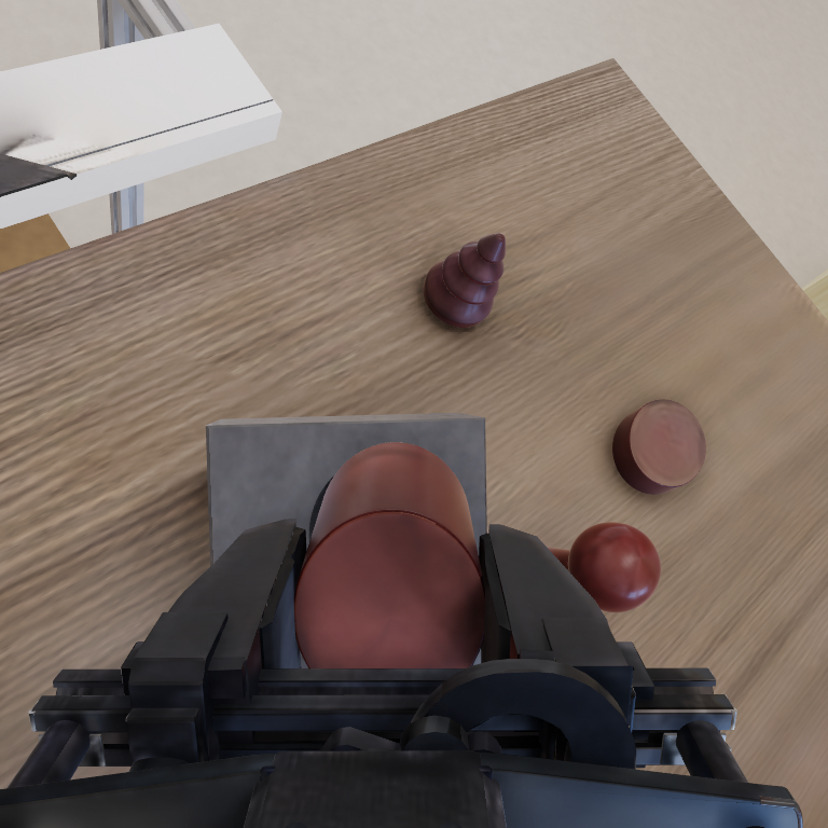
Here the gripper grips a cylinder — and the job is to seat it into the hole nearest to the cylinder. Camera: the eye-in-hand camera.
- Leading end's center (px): (395, 525)
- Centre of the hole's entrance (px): (375, 534)
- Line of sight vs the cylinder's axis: 24°
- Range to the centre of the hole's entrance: 20.3 cm
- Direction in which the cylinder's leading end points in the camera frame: [-0.02, -0.26, 0.97]

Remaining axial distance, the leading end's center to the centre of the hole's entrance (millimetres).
Hard to tell when looking along the axis: probably 17 to 39 mm. A side view would settle it.
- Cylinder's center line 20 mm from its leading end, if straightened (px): (406, 544)
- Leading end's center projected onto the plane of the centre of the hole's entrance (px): (381, 503)
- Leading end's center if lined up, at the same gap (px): (387, 561)

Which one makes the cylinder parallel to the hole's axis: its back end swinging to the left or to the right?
Right

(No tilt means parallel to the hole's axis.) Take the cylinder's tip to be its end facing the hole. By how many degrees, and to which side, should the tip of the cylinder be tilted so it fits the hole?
7° to the left

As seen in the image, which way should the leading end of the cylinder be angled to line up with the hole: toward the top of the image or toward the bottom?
bottom

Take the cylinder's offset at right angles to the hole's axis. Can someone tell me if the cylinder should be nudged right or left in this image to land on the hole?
It should be nudged left.

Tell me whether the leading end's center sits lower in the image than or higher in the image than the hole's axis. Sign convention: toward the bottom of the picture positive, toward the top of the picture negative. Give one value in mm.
-8.5

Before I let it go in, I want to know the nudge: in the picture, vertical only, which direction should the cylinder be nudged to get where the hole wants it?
Down
